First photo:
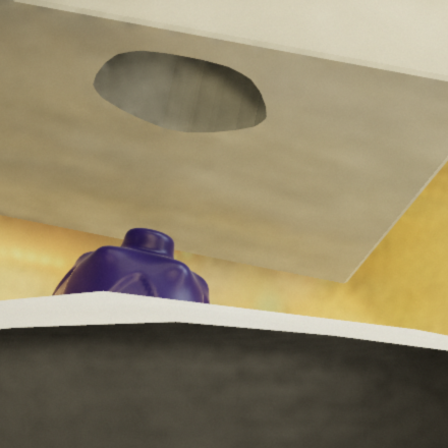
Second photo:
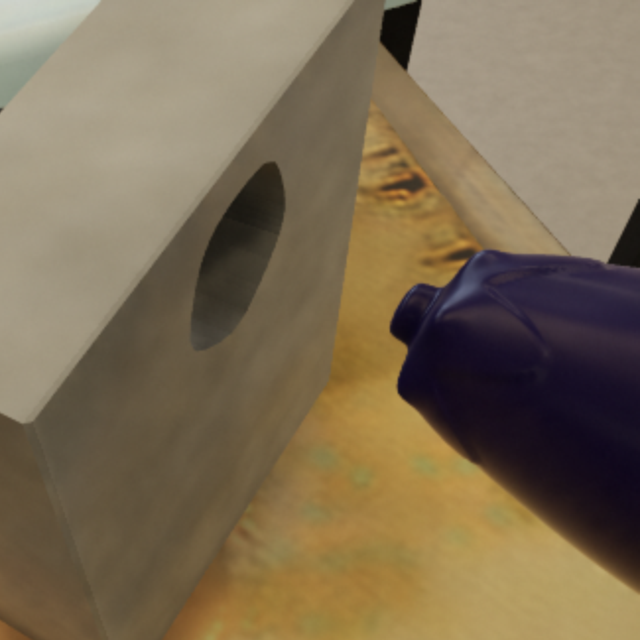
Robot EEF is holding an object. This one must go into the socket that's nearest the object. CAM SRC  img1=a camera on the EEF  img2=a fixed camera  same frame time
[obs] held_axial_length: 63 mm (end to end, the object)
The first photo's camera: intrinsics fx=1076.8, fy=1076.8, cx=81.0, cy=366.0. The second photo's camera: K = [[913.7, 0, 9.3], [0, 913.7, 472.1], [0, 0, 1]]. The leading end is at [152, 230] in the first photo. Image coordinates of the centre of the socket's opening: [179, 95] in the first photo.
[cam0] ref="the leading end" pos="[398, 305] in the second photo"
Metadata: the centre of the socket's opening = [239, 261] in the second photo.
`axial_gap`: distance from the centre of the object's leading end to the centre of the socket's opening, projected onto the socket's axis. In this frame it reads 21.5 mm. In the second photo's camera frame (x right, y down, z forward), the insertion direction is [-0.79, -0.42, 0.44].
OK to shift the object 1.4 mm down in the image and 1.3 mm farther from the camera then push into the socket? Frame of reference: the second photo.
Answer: Not yet. Tilt the object's tail end 4.9 degrees up in the image and 4.3 degrees closer to the camera, pivoting on its leading end. Then make that move, and push it straight in.
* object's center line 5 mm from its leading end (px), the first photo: [144, 265]
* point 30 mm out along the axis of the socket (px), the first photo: [137, 291]
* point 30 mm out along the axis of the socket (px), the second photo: [464, 341]
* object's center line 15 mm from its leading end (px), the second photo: [520, 360]
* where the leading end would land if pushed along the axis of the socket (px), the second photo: [240, 250]
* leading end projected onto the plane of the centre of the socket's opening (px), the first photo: [182, 90]
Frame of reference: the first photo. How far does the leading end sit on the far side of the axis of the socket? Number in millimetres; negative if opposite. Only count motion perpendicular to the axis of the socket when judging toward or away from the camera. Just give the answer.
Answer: -1.9
